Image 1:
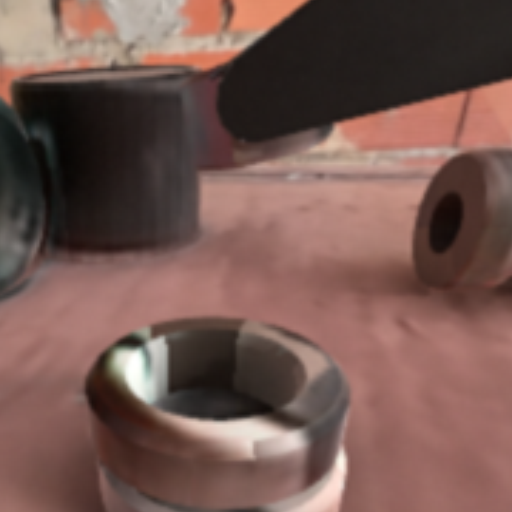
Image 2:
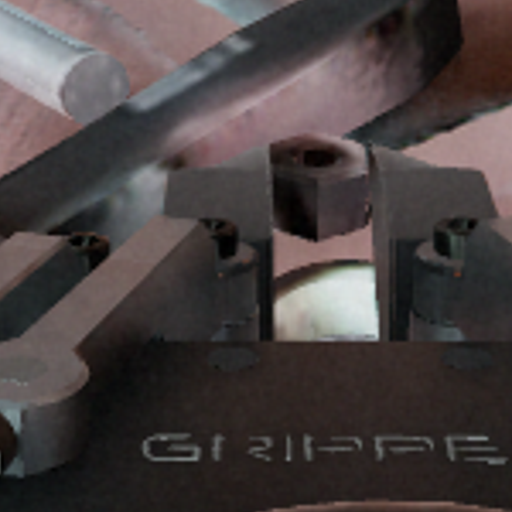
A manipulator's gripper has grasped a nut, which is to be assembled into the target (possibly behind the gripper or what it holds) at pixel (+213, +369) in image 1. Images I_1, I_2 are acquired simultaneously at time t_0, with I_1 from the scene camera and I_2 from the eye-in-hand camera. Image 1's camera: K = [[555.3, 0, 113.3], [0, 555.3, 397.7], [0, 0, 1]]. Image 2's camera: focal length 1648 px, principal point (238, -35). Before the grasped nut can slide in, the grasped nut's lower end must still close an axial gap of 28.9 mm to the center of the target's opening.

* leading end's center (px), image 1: (263, 156)
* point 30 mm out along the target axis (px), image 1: (223, 146)
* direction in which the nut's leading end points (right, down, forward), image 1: [0.25, 0.87, 0.42]
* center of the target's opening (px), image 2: (338, 339)
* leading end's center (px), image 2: (315, 217)
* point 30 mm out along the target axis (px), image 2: (316, 189)
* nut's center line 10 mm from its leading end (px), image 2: (315, 154)
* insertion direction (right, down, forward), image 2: [0.14, 0.83, 0.53]
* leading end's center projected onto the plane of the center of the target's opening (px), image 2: (337, 361)
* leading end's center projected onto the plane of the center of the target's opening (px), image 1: (245, 369)

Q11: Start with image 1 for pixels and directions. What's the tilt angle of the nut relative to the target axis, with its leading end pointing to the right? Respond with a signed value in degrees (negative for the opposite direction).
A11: 12

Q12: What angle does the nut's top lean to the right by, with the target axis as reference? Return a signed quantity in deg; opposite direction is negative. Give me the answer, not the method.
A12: -12

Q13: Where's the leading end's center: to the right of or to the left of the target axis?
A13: right

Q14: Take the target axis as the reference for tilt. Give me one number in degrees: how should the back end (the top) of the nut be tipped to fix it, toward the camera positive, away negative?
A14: +6°

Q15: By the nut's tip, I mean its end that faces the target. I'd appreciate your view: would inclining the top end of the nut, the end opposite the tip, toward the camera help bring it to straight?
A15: Yes
